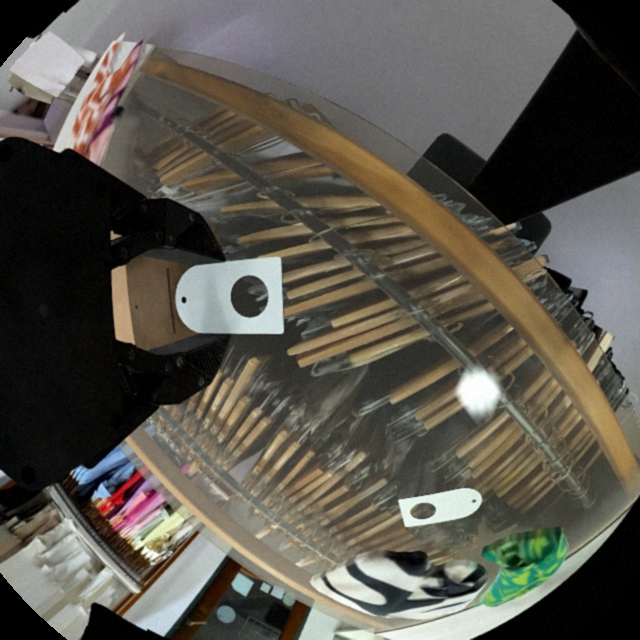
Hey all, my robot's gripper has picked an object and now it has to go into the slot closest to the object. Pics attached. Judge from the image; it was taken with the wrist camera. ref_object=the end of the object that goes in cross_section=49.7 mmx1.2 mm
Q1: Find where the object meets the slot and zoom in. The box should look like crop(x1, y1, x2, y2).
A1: crop(130, 230, 330, 430)
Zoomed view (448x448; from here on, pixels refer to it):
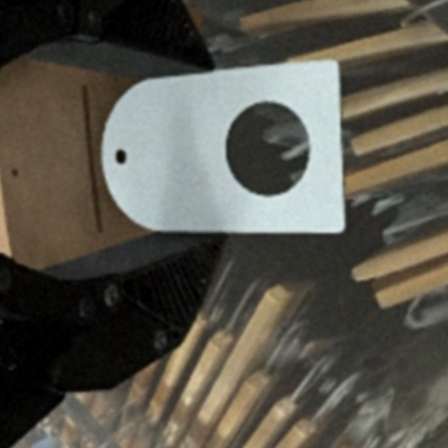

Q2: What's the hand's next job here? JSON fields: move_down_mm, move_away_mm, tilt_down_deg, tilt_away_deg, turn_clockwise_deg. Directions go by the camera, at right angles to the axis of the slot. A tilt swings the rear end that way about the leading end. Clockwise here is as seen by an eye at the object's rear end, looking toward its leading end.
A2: {"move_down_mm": 0.0, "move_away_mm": -4.5, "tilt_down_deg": -1, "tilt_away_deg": -5, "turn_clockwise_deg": -4}

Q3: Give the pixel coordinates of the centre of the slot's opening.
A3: x=91, y=158

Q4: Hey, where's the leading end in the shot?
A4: x=103, y=157

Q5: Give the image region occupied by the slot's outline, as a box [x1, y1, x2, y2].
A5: [81, 83, 102, 233]

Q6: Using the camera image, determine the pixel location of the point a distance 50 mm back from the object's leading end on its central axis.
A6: x=224, y=151

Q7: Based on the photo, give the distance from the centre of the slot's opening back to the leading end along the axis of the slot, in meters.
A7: 0.001 m

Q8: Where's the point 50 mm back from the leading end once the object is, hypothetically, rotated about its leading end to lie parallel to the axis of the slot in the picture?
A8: x=217, y=149
